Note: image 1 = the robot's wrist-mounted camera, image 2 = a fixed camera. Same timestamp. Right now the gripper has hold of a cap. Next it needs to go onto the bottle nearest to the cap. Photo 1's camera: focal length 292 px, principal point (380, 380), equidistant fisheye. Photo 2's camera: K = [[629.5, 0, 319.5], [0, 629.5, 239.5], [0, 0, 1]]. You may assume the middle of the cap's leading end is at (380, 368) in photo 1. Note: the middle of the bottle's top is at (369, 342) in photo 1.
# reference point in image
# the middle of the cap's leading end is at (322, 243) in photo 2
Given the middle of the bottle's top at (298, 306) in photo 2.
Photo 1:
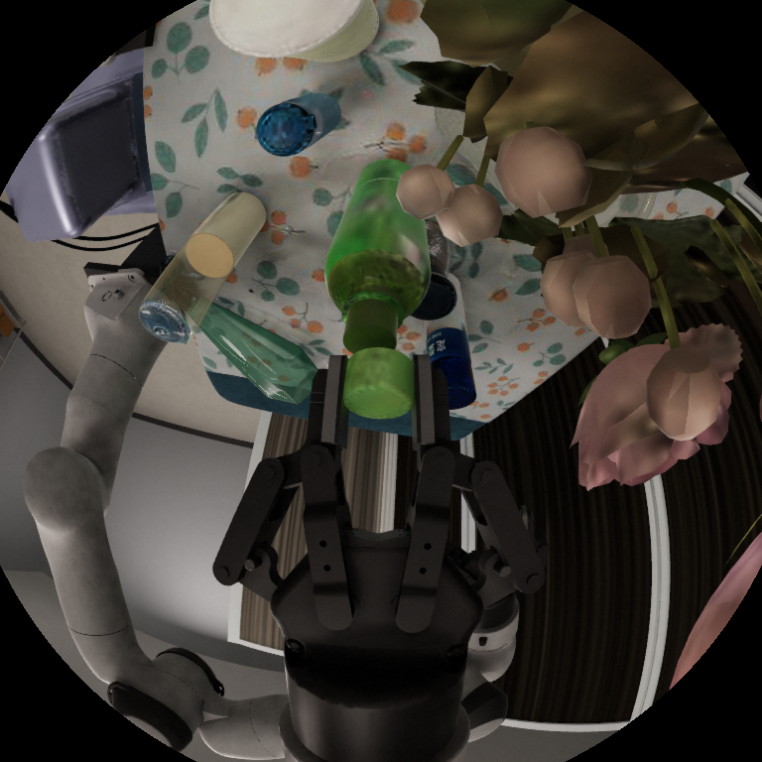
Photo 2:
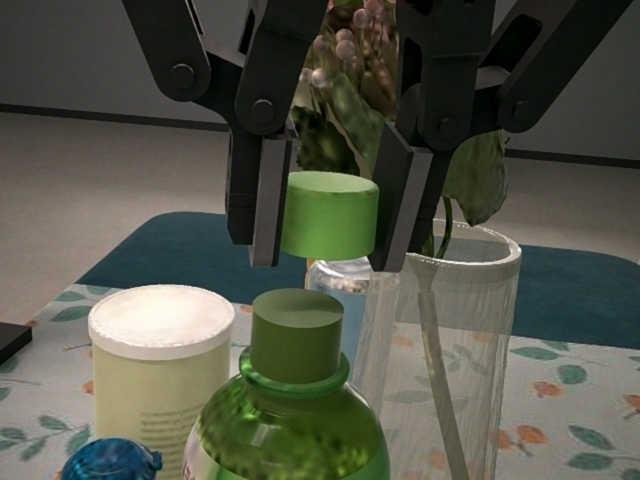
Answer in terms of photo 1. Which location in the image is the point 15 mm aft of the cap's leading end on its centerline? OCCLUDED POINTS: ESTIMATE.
(378, 398)
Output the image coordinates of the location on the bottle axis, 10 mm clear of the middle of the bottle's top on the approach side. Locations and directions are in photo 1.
(367, 359)
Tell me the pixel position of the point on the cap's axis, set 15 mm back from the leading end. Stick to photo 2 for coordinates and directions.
(326, 191)
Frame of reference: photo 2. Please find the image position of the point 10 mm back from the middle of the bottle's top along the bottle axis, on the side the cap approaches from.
(300, 273)
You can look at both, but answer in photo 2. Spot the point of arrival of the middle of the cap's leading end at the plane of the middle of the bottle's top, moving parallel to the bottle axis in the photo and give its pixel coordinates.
(317, 299)
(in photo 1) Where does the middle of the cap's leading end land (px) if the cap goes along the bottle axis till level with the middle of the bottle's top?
(382, 337)
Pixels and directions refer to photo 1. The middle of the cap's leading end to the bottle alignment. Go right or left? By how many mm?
left, 6.0 mm
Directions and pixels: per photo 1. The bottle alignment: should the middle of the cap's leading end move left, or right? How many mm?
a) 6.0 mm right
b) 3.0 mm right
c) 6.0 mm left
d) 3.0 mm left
c
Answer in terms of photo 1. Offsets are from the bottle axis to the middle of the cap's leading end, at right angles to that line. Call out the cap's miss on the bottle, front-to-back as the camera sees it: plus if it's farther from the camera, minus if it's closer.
-5.0 mm
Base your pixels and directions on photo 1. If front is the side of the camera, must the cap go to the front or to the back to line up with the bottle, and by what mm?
To the back, 5.0 mm.
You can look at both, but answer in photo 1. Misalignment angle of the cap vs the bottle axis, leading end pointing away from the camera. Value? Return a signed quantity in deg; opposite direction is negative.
1
